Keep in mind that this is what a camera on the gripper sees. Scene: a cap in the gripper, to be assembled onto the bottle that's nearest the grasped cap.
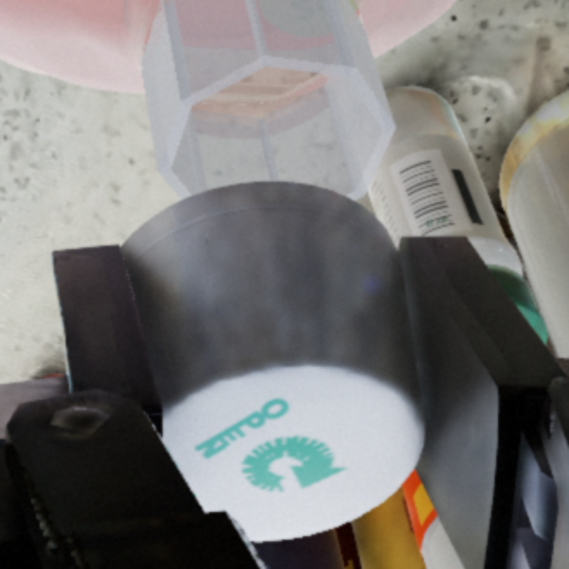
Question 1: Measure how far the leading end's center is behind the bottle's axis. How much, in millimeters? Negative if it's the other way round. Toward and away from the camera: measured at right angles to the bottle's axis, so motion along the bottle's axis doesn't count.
3.7

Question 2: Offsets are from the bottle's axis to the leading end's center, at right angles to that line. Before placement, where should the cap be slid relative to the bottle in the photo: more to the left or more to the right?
It should be slid more to the right.

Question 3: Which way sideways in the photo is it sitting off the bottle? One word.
left

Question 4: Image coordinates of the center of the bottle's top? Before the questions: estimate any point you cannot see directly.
(275, 149)

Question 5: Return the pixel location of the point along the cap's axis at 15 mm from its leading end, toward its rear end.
(268, 394)

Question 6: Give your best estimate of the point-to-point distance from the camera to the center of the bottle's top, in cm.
18.5 cm

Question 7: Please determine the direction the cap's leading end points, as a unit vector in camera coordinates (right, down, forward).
[-0.06, -0.73, 0.68]

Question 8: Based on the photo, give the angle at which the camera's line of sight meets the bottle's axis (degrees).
42.0

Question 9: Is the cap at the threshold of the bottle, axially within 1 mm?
No

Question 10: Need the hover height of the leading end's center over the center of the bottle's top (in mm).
17.2

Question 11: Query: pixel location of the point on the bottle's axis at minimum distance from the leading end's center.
(300, 254)

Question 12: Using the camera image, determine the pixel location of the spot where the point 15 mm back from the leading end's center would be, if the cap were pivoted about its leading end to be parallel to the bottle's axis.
(270, 394)

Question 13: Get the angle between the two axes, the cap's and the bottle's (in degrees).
0.8
